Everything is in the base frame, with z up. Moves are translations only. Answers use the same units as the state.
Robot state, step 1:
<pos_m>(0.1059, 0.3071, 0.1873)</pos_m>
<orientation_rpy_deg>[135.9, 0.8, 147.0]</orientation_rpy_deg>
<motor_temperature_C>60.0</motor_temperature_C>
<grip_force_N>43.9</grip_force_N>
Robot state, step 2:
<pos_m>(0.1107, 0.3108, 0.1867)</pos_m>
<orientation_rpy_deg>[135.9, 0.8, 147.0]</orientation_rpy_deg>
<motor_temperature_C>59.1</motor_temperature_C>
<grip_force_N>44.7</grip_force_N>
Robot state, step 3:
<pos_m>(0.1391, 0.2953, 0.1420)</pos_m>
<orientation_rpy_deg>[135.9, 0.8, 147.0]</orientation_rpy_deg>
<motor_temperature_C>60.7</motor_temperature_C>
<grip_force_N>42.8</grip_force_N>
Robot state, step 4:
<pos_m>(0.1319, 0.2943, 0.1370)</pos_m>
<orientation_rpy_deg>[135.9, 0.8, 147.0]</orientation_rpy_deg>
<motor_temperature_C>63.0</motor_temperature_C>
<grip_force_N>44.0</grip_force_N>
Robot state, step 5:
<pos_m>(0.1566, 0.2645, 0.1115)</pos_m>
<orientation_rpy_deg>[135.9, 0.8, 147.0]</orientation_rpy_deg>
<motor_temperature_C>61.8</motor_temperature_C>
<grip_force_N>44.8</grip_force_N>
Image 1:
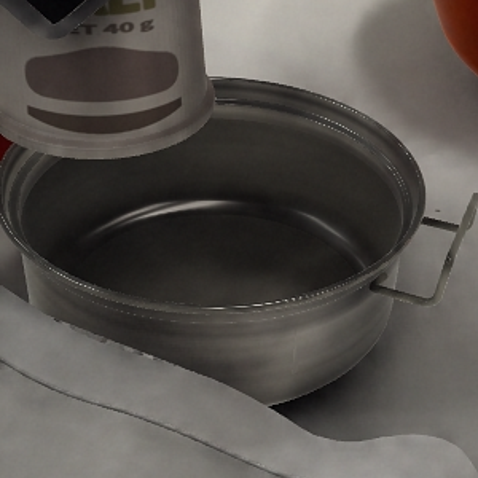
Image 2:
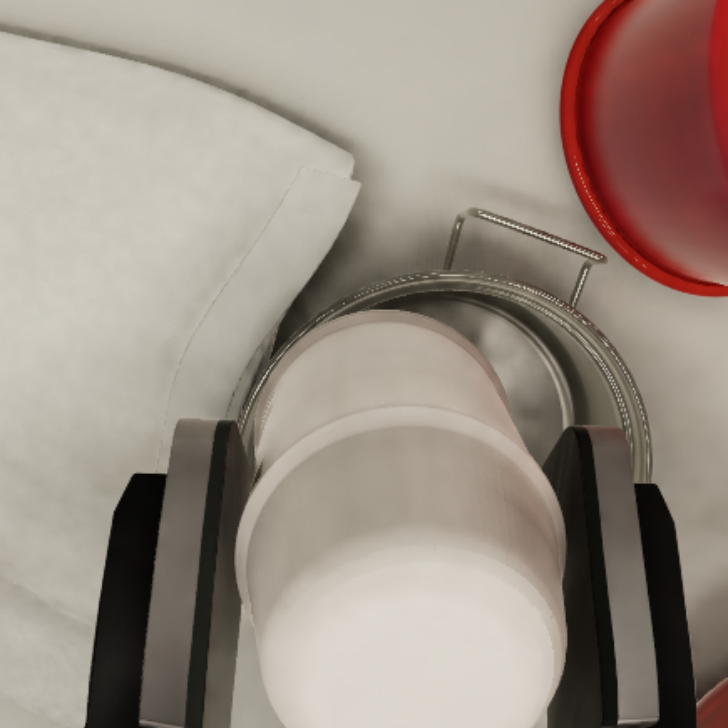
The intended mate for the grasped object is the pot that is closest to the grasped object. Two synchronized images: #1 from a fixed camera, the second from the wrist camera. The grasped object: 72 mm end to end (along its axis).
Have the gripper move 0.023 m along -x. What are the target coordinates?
(0.1336, 0.2645, 0.1115)
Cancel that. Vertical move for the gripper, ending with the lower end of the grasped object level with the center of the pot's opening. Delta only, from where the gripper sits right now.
(0.0000, 0.0000, -0.0280)
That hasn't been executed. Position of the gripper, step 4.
(0.1319, 0.2943, 0.1370)
